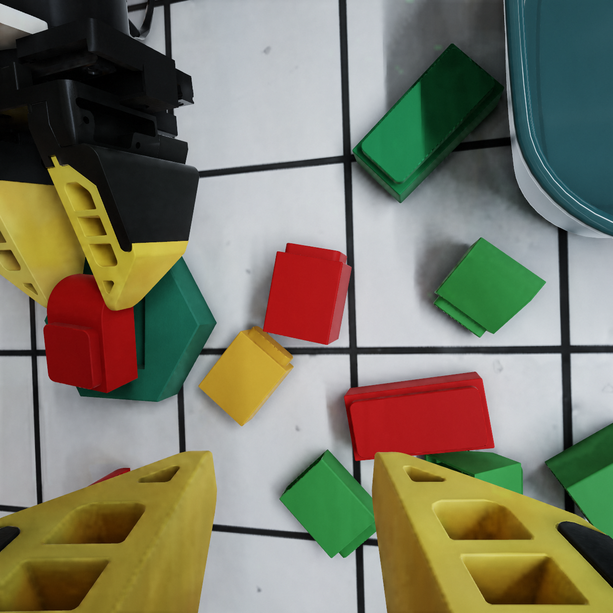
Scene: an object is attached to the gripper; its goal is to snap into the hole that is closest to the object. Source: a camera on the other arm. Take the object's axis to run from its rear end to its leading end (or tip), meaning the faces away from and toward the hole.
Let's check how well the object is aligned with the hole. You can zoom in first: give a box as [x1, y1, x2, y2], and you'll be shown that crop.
[60, 230, 260, 430]
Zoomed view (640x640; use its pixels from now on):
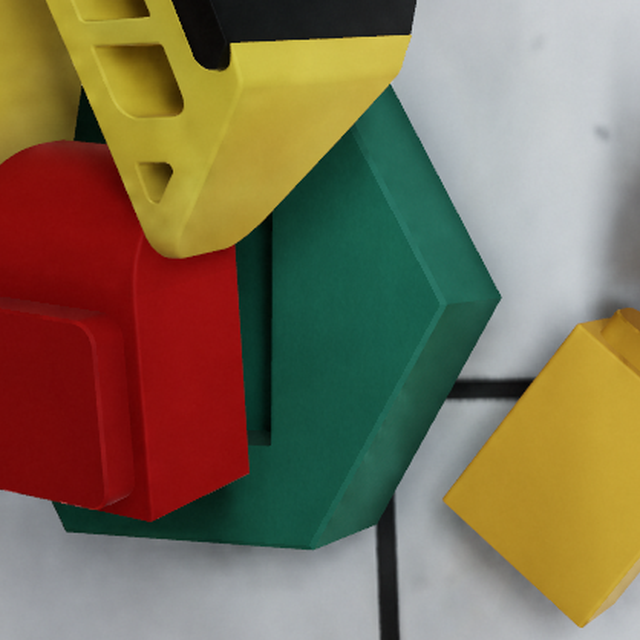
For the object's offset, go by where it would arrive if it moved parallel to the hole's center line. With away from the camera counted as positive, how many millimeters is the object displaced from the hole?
-13.5 mm
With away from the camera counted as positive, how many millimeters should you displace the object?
13.5 mm
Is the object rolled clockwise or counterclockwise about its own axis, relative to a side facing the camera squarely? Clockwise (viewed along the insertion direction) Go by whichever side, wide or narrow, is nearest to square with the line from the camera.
clockwise
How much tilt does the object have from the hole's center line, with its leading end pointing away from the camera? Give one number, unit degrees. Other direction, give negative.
-9
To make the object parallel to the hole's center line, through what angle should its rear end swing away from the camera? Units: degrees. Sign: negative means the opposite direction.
-9
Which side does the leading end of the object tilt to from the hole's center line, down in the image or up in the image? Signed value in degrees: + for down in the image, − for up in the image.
-10
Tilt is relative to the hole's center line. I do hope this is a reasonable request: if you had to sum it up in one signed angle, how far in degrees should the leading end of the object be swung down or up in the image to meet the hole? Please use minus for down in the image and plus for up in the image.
-10°
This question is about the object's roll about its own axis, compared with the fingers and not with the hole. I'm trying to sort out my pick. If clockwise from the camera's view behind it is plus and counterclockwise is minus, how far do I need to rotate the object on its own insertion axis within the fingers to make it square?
-6°
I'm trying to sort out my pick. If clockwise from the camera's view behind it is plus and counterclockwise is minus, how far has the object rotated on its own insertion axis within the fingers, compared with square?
6°
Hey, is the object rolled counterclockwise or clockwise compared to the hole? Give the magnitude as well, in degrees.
4 degrees clockwise
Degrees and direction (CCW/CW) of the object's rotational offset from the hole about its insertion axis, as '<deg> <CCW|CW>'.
4 CW
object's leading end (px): x=155, y=306
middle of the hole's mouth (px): x=185, y=297
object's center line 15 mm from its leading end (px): x=73, y=332
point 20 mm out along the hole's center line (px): x=102, y=303
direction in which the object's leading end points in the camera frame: [0.36, -0.20, 0.91]
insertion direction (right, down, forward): [0.23, -0.02, 0.97]
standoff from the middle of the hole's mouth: 25.3 mm
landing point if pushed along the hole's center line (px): x=256, y=297
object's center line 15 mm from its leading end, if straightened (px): x=84, y=313
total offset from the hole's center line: 13.5 mm
